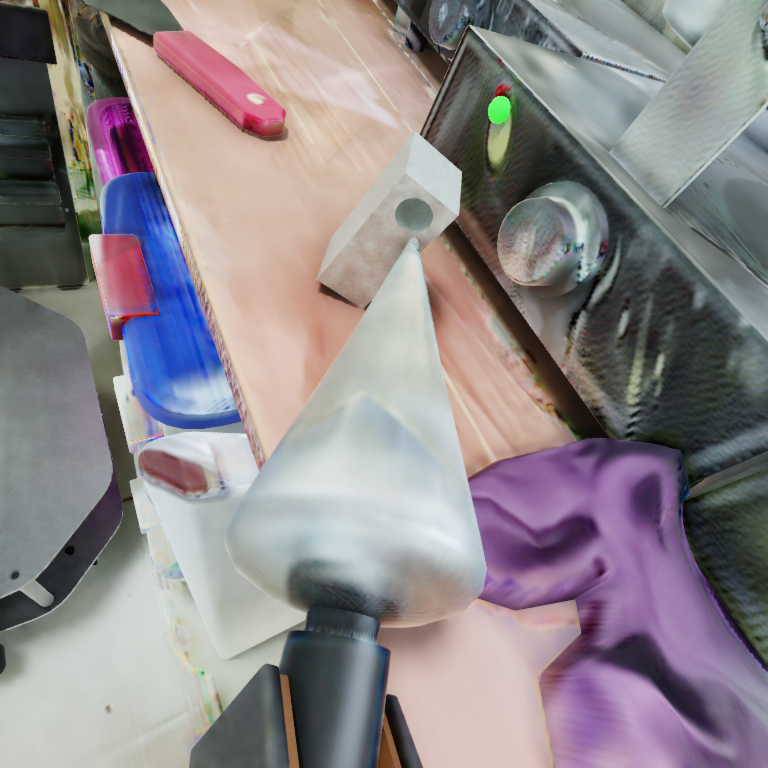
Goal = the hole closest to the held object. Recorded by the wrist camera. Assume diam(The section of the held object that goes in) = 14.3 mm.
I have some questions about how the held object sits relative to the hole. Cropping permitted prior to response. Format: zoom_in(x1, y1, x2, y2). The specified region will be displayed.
zoom_in(320, 150, 500, 330)
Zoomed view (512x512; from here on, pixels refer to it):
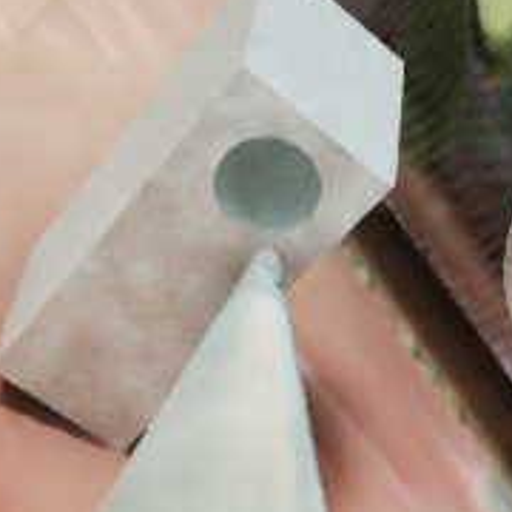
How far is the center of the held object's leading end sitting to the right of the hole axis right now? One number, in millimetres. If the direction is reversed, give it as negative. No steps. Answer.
1.8
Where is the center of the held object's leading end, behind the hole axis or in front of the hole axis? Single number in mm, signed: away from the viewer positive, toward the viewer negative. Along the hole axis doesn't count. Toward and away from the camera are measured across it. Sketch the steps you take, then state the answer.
Leading end at [267, 253], hole at [267, 187]
Gap along the axis ≈ 0.5 mm
Pushed straight in, it lands at [268, 252]
Its miss has a component of 63.4 px away from the viewer
Scale that way ≈ 5.78 px/mm
Offset = 63.4 / 5.78 = 11.0 mm
Answer: 11.0
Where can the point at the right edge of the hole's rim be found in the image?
[320, 196]
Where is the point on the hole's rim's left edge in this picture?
[213, 178]
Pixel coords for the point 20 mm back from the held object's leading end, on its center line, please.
[252, 334]
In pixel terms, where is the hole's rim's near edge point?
[275, 137]
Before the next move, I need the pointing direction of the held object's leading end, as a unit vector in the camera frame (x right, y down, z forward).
[0.15, -0.78, 0.60]
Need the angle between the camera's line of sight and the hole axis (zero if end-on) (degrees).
32°
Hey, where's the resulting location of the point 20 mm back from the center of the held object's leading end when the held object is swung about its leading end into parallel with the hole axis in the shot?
[254, 333]
